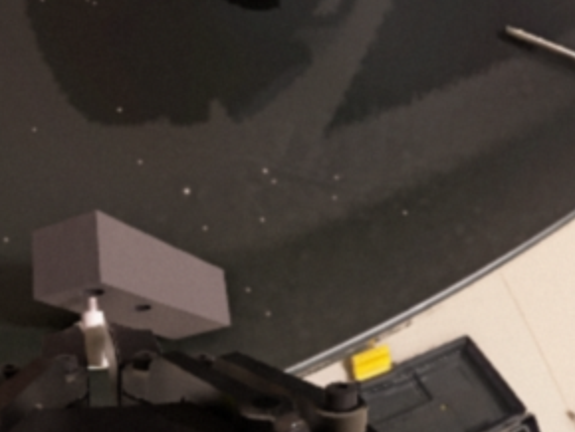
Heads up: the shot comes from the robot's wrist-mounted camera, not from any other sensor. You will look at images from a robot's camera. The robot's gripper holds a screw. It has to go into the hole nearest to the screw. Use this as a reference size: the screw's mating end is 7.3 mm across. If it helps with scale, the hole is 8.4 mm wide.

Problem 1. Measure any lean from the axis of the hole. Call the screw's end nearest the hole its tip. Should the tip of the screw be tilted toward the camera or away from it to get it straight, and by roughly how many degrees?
Away from the camera, 9°
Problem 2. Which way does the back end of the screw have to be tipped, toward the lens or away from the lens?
Toward the lens
